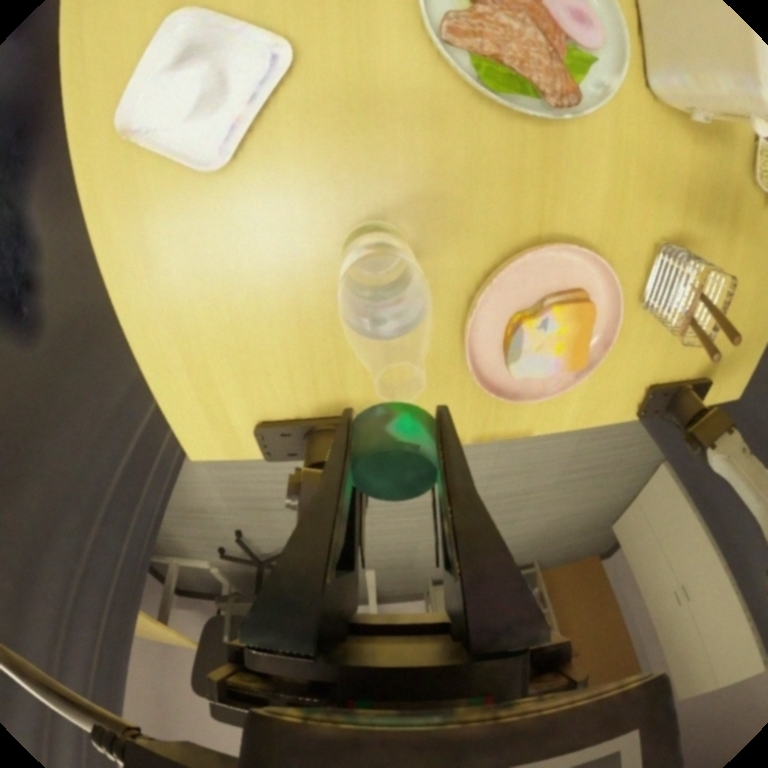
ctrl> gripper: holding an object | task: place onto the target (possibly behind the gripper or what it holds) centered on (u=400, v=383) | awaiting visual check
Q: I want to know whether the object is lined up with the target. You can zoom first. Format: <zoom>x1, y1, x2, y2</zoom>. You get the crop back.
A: <zoom>250, 280, 470, 500</zoom>
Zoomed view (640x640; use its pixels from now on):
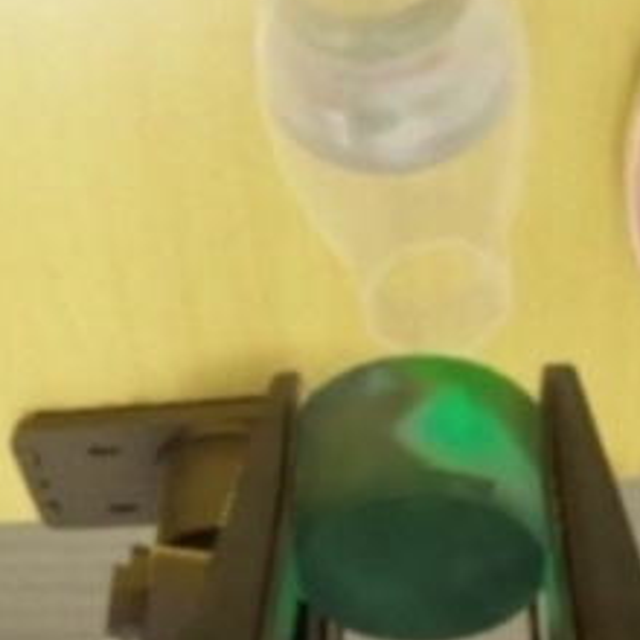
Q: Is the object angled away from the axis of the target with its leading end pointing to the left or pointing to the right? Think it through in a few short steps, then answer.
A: Leading end at [419, 453]
10 mm back along its center line: [420, 516]
If it were straight, that would be at [428, 517]
The difference has a component of 7.5 px to the left
At about 8.79 px/mm, that's 7.5 / 8.79 = 0.9 mm
Its back end leans asin(0.9 / 10) = 5° that way, so its leading end points to the right
Answer: right
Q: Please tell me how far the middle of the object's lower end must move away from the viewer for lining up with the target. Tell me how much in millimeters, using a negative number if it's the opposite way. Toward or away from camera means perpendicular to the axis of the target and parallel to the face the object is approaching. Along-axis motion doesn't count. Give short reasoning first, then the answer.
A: Leading end at [419, 453], target at [436, 301]
Gap along the axis ≈ 39.7 mm
Pushed straight on, it lands at [392, 261]
Its miss has a component of 46.9 px toward the viewer
Scale that way ≈ 5.2 px/mm
Offset = 46.9 / 5.2 = 9.0 mm
Answer: +9.0
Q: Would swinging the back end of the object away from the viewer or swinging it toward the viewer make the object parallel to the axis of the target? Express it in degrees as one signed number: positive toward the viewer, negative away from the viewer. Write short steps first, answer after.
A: If it were straight, the object would be seen about 47° from end-on
It's seen about 46° from end-on
Its back end leans 47 - 46 = 1° toward the viewer, so its leading end points away from the viewer
Answer: -1
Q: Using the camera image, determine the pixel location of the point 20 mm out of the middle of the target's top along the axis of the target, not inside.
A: [452, 389]
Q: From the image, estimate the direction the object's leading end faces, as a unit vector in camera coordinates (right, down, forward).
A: [0.01, -0.61, 0.79]
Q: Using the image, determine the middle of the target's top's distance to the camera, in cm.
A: 16.0 cm
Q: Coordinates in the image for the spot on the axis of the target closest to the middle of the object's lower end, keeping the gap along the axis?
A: [472, 494]
